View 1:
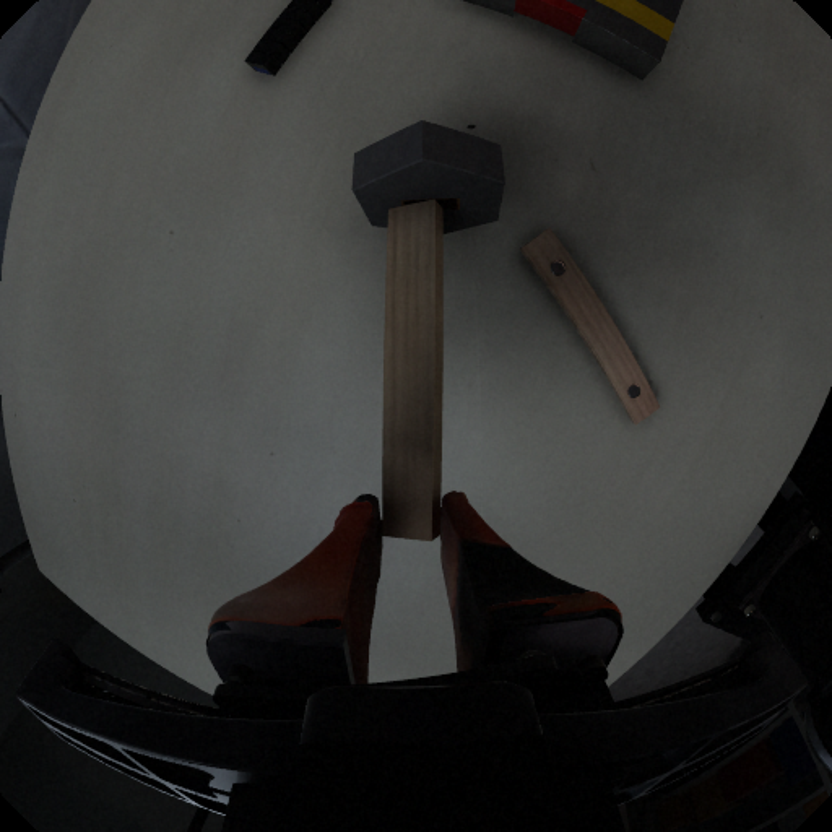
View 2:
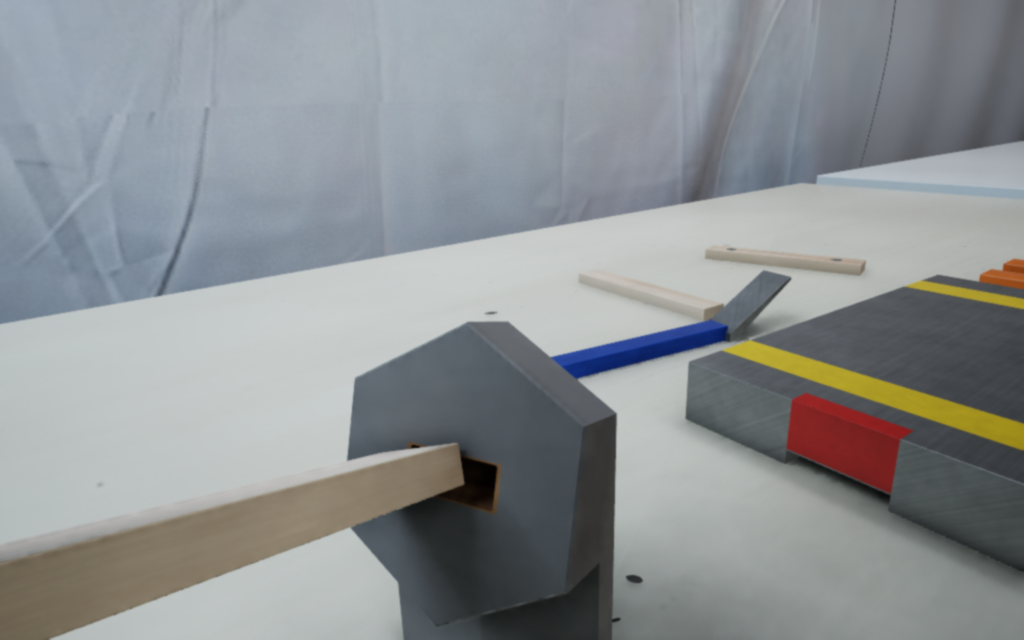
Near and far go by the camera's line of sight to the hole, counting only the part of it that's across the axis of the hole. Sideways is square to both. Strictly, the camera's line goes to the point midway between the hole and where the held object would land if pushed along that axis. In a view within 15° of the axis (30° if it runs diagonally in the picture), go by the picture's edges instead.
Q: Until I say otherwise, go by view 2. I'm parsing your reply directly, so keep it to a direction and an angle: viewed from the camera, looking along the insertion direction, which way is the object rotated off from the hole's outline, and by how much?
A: counterclockwise 18°
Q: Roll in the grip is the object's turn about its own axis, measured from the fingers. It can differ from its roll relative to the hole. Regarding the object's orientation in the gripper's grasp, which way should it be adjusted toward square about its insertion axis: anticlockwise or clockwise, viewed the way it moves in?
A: Clockwise
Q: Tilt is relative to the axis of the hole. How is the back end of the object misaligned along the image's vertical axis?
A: Tilted up
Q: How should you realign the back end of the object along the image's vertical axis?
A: Tilt it down
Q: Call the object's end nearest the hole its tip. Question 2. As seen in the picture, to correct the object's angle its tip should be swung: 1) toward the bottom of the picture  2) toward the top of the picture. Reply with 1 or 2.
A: 2
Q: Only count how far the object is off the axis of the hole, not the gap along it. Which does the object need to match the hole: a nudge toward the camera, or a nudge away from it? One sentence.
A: It needs a nudge toward the camera.
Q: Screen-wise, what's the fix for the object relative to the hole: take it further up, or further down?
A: Take it further down on the screen.
